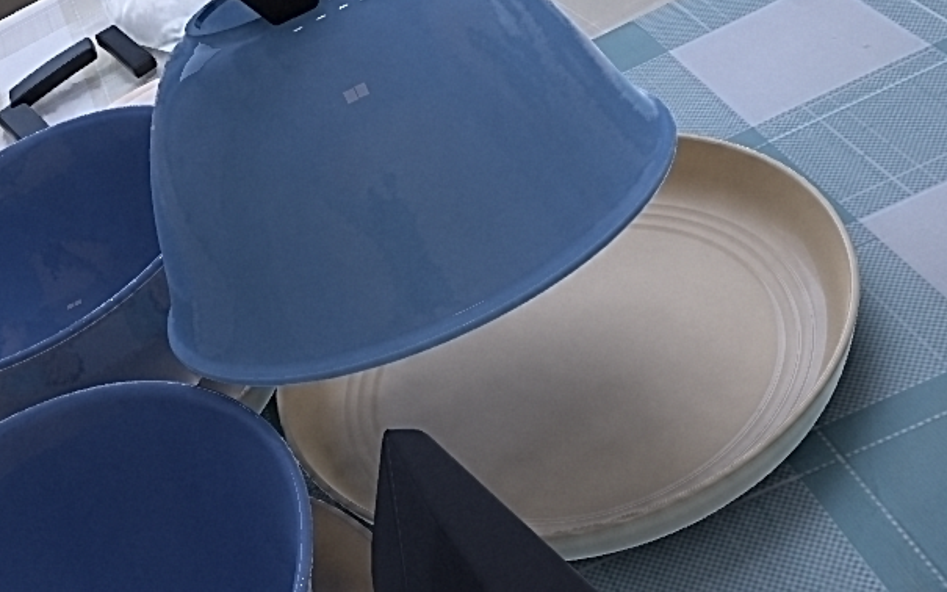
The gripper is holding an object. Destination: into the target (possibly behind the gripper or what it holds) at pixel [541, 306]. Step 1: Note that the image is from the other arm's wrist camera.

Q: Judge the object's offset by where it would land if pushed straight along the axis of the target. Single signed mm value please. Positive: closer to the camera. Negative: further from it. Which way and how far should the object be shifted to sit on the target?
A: -24.2
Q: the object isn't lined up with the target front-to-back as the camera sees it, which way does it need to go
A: back, away from the camera
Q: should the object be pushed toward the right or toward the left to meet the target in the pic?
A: toward the right
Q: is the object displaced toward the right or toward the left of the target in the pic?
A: toward the left
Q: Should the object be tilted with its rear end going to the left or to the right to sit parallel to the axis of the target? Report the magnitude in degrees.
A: right, 2 degrees
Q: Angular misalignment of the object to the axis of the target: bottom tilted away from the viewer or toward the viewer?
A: toward
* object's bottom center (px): (410, 221)
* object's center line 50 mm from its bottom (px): (340, 84)
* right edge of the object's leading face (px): (664, 106)
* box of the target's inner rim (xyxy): [281, 133, 850, 535]
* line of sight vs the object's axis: 68 degrees
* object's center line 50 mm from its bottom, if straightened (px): (348, 93)
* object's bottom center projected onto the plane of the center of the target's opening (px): (486, 379)
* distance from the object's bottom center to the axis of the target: 36.3 mm
